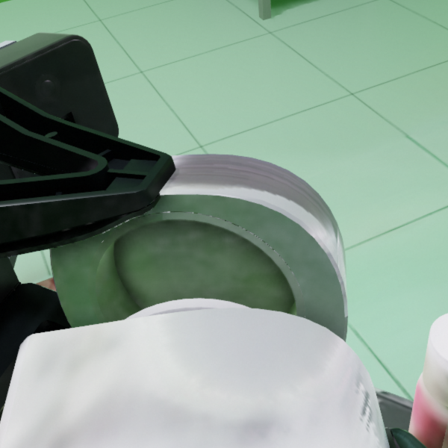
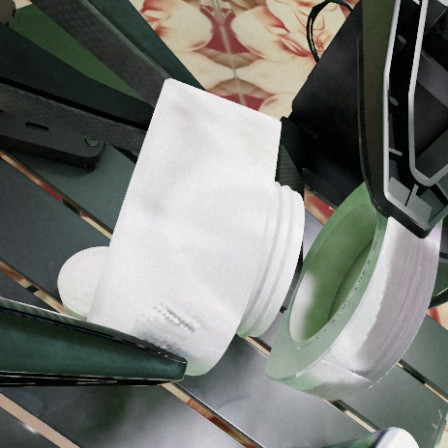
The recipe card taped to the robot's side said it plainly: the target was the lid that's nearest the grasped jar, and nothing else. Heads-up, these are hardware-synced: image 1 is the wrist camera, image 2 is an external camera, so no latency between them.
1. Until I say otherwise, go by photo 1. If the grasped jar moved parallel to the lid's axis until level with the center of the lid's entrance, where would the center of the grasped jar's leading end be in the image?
(212, 325)
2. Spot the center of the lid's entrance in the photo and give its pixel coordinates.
(192, 305)
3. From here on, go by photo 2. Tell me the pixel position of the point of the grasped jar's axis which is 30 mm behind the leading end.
(137, 224)
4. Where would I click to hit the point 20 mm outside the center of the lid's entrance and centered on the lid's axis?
(256, 229)
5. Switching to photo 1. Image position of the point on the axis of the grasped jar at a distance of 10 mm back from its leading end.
(198, 428)
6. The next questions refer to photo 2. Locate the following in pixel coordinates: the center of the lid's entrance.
(329, 269)
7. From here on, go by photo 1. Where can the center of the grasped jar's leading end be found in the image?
(198, 377)
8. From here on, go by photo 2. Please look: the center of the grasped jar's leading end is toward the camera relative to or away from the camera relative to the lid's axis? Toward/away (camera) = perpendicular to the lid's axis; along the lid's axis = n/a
away
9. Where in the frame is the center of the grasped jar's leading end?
(272, 263)
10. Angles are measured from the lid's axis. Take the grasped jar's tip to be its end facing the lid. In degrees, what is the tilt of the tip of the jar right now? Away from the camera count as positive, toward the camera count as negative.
+5°
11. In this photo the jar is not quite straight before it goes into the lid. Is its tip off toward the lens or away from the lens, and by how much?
Away from the lens, 5°
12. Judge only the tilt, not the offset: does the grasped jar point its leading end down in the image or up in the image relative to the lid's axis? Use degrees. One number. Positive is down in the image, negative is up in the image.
-11
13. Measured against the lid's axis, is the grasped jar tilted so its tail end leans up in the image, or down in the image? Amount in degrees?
down, 11°
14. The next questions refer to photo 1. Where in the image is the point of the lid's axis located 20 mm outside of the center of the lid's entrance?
(165, 391)
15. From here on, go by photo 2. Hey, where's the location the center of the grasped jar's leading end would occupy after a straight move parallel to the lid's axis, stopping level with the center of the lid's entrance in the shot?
(317, 286)
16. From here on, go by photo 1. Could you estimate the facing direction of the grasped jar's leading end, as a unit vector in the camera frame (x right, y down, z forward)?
[0.00, -0.50, 0.86]
